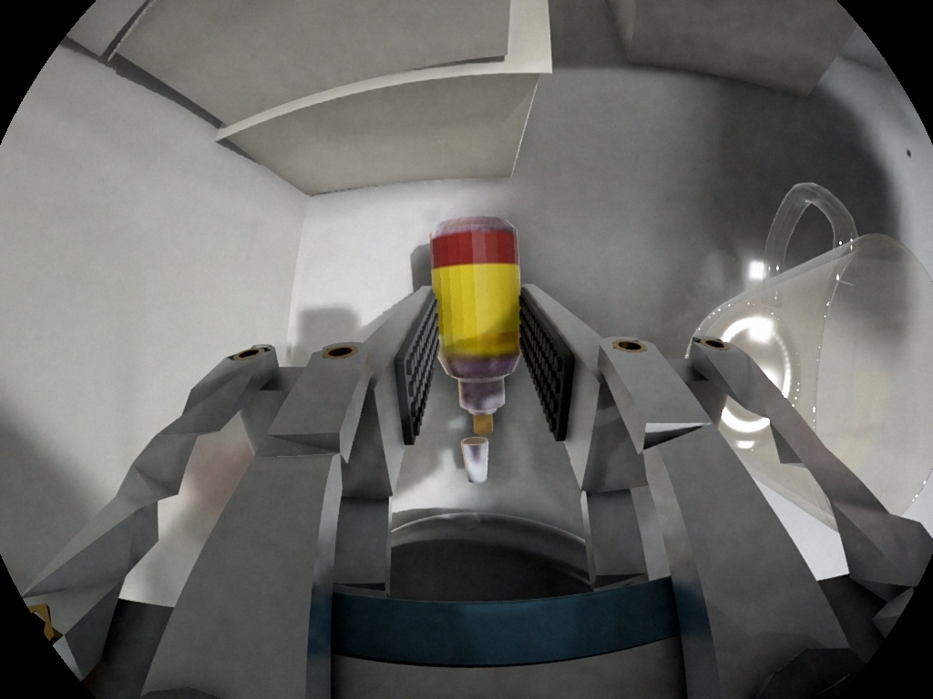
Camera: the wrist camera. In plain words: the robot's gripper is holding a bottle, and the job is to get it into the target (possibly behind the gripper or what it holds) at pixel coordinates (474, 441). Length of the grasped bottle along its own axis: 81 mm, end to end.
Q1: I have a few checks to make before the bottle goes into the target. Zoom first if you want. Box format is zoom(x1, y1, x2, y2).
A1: zoom(440, 370, 550, 480)
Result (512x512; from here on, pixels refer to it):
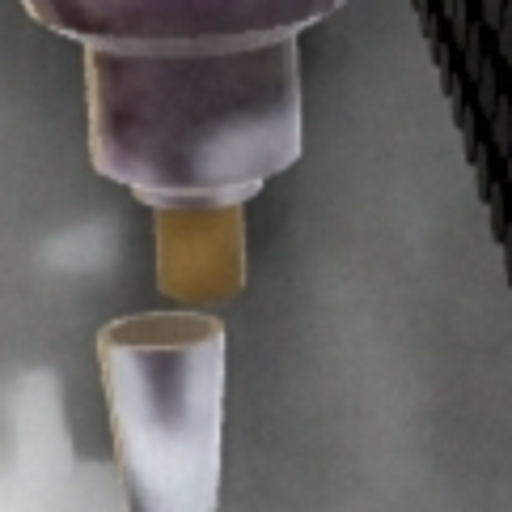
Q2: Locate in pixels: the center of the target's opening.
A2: [160, 330]
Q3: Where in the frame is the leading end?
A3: [202, 285]
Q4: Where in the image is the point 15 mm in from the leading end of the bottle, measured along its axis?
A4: [194, 117]
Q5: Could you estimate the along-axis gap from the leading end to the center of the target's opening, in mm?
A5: 2
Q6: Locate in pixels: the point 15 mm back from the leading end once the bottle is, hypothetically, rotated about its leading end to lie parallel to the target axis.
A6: [192, 112]
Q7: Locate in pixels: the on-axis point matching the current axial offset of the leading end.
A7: [159, 304]
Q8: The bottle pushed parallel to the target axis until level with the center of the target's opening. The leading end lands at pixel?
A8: [203, 311]
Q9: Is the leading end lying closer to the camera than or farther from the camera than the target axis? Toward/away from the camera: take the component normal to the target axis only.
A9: Farther
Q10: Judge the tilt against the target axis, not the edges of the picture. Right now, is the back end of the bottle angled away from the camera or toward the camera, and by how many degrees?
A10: Toward the camera, 7 degrees
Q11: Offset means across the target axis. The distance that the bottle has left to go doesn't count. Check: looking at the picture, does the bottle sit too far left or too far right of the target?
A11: Too far right
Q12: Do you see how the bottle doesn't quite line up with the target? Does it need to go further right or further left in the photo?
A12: It needs to go further left.
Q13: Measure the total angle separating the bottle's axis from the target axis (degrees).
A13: 7
